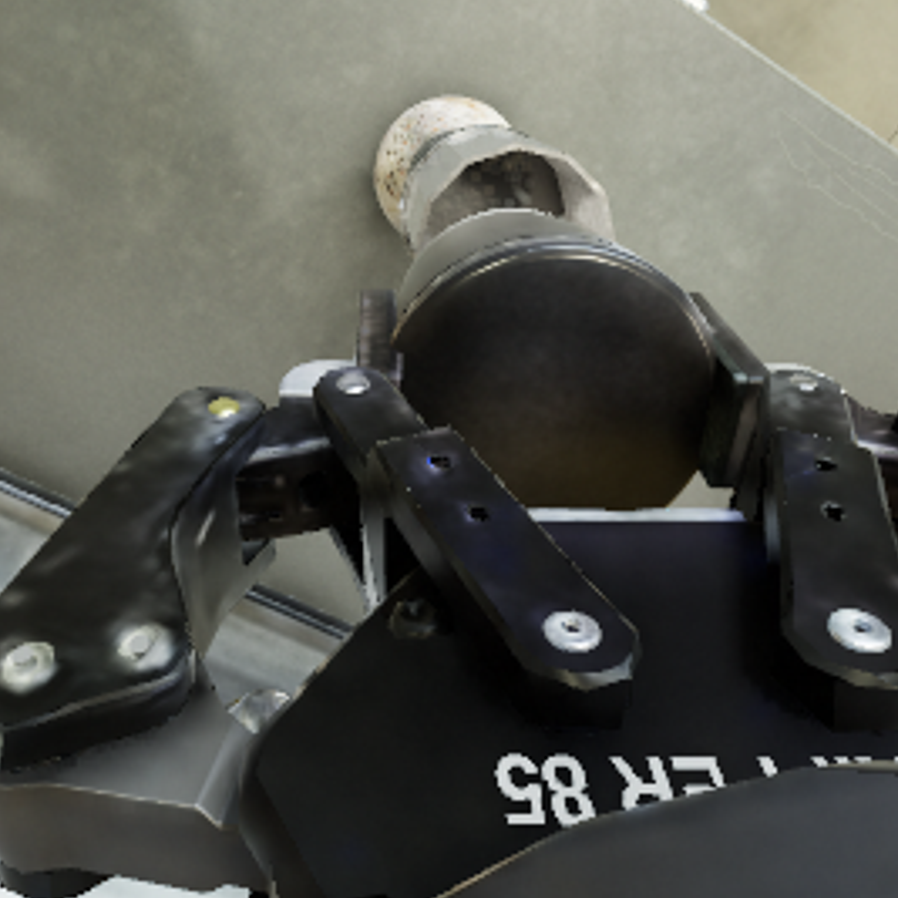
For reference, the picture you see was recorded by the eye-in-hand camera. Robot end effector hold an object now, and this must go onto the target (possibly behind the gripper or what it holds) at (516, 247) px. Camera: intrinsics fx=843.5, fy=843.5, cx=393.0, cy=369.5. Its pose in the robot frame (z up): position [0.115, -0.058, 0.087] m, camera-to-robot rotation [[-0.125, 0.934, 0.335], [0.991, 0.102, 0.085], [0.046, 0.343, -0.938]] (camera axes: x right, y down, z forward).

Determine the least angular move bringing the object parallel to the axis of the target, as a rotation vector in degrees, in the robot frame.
[-2, -2, 0]
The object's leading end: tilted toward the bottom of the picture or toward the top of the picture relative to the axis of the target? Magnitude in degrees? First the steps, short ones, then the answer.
Leading end at (506, 318)
50 mm back along its center line: (545, 412)
If it were straight, that would be at (556, 402)
The difference has a component of 9.7 px toward the bottom of the picture
At about 5.42 px/mm, that's 9.7 / 5.42 = 1.8 mm
Its rear end leans asin(1.8 / 50) = 2° that way, so its leading end points toward the top of the picture
Final answer: up, 2°
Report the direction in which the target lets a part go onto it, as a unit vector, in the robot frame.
[0.00, 0.00, -1.00]
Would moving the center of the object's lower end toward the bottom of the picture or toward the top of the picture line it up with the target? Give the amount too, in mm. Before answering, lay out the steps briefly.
Leading end at (506, 318), target at (516, 247)
Gap along the axis ≈ 21.1 mm
Pushed straight on, it lands at (491, 294)
Its miss has a component of 47.4 px toward the bottom of the picture
Scale that way ≈ 3.97 px/mm
Offset = 47.4 / 3.97 = 11.9 mm
Final answer: up, 11.9 mm
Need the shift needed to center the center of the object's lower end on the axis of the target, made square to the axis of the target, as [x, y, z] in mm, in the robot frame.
[-12.5, 4.0, 0.0]
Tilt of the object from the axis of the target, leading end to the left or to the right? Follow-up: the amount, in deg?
right, 2°
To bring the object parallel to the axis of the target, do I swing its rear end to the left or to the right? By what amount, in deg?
right, 2°
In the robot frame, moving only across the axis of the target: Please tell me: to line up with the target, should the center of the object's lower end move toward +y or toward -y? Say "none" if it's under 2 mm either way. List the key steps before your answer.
Move to the right ≈ 5.5 mm, along [-0.13, 0.99, 0.00]
Move toward the bottom of the picture ≈ -11.9 mm, along [0.99, 0.13, 0.00]
y: 5.5 × 0.99 + -11.9 × 0.13 = 3.9 mm
Final answer: +y
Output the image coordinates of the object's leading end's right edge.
(617, 318)
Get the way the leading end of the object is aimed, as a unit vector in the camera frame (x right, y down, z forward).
[-0.01, -0.38, 0.93]
